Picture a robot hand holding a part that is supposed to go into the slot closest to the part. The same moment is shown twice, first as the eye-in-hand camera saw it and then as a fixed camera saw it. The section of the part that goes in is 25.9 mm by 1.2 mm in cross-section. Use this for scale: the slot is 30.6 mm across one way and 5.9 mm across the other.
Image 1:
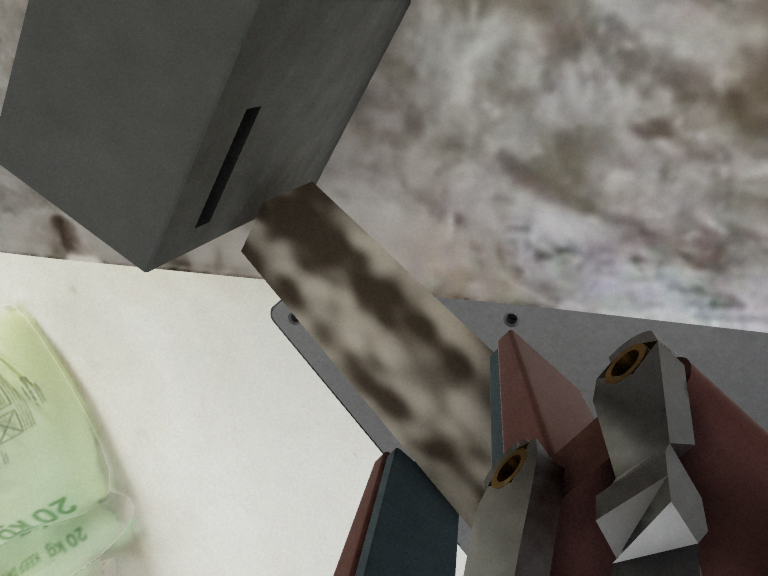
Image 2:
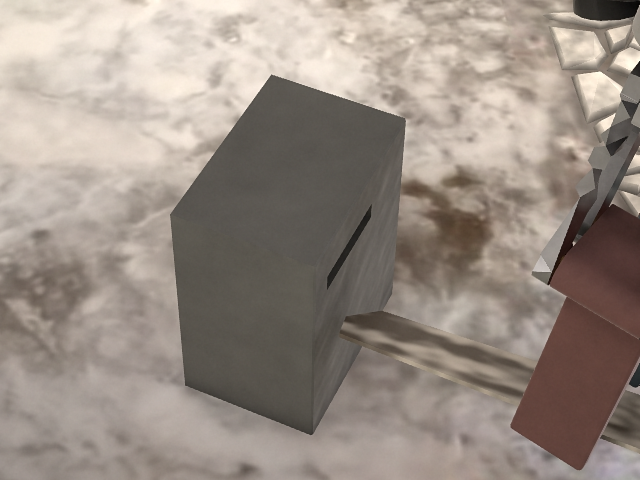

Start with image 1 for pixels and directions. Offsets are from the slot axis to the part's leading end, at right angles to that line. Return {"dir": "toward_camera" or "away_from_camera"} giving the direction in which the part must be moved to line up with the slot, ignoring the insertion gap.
{"dir": "toward_camera"}

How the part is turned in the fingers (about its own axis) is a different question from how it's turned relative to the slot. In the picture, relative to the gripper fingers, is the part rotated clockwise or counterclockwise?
It's rotated clockwise.

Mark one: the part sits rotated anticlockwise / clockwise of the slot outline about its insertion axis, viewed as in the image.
clockwise

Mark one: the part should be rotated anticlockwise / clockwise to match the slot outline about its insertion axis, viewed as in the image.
anticlockwise

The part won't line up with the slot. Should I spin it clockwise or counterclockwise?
Spin it 28° counterclockwise.

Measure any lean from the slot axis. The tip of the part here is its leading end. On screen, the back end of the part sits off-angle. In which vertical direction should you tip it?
Up

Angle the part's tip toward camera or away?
toward

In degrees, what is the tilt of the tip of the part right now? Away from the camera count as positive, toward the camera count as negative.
+6°

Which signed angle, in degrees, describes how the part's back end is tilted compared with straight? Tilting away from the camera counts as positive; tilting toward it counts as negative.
-6°

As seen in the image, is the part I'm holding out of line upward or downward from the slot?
downward
